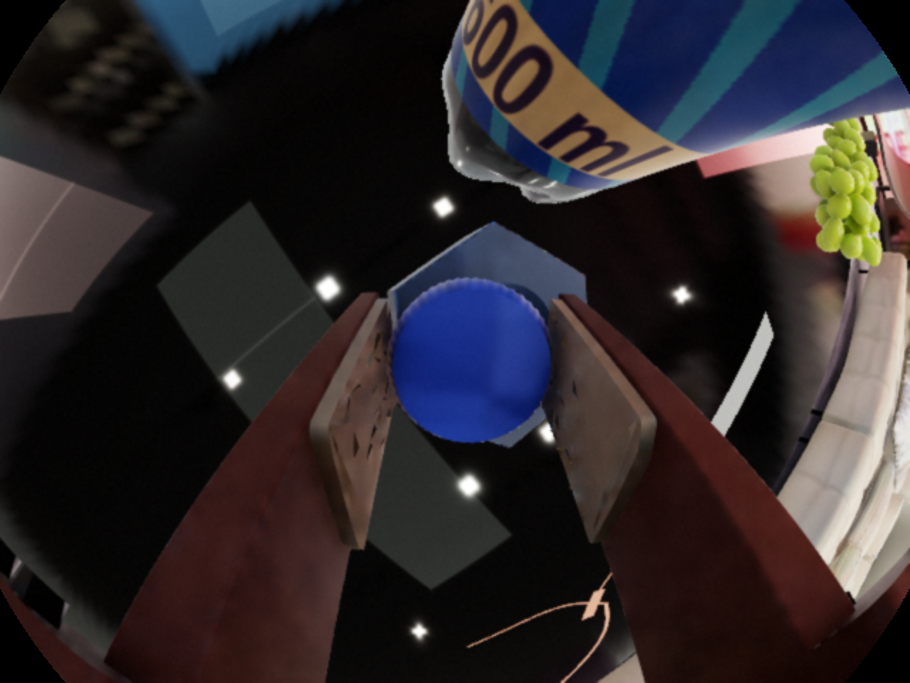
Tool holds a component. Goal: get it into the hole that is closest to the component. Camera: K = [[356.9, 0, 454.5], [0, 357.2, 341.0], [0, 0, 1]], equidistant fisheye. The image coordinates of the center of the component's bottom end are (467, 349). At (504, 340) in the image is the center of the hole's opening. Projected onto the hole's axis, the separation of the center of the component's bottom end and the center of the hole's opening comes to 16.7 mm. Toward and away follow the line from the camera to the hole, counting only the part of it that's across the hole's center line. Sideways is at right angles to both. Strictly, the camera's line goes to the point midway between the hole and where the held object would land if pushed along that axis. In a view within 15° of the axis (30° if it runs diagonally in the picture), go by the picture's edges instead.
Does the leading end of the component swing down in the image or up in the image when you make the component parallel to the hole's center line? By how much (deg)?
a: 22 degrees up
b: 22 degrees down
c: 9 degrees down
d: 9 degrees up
c
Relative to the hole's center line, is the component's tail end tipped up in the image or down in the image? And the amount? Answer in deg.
Down, 9 degrees
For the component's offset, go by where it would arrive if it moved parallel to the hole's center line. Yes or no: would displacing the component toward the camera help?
No
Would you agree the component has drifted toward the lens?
Yes
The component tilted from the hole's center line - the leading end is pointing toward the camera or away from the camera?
Away
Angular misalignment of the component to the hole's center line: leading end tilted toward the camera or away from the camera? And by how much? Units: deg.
Away, 11 degrees
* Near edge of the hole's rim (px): (452, 319)
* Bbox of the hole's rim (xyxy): [448, 282, 554, 396]
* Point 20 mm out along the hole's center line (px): (539, 351)
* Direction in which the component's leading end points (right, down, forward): [-0.02, -0.20, 0.98]
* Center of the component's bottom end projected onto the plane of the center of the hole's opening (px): (449, 339)
